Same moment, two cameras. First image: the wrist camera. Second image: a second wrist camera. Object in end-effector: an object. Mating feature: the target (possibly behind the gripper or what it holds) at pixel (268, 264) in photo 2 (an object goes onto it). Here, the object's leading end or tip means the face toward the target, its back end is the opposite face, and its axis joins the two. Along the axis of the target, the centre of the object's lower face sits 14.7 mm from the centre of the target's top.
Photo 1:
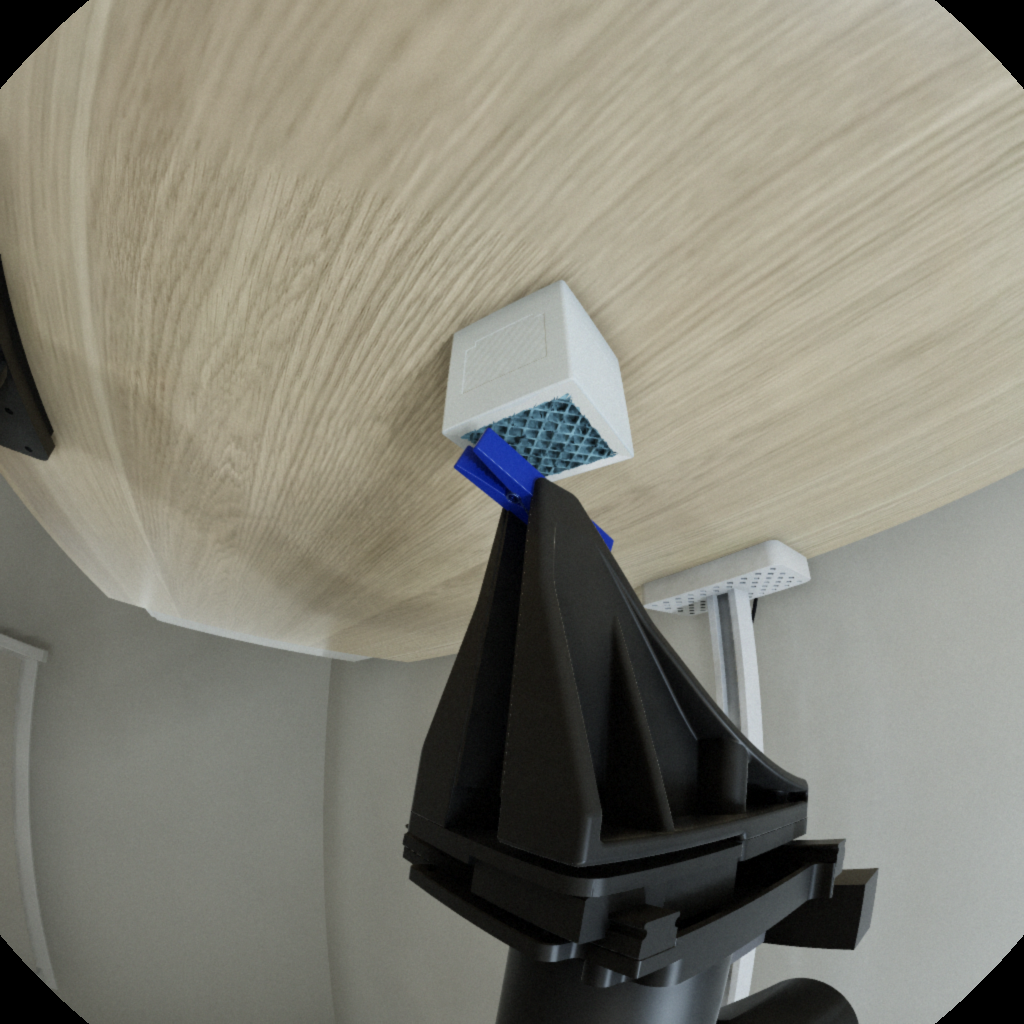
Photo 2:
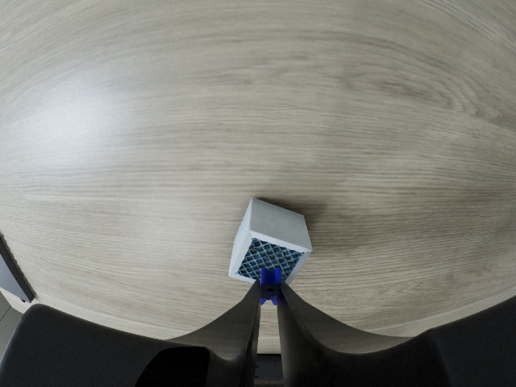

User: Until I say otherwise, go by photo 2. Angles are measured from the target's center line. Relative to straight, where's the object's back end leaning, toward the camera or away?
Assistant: It's leaning away from the camera.

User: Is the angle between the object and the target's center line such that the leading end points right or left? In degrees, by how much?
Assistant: right, 1 deg

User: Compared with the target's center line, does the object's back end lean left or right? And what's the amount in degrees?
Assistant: left, 1 deg

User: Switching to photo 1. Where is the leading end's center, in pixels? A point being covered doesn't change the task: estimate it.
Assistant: [544, 493]

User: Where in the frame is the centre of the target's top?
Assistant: [542, 444]

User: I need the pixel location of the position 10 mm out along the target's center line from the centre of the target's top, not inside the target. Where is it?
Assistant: [543, 477]

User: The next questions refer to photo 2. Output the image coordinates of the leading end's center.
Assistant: [269, 282]

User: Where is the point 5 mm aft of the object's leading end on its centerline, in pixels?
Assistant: [269, 290]

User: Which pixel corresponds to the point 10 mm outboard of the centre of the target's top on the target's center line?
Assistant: [269, 276]

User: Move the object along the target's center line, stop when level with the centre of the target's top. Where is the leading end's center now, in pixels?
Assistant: [268, 264]

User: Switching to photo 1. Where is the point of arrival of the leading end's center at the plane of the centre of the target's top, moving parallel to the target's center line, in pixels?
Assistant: [543, 445]
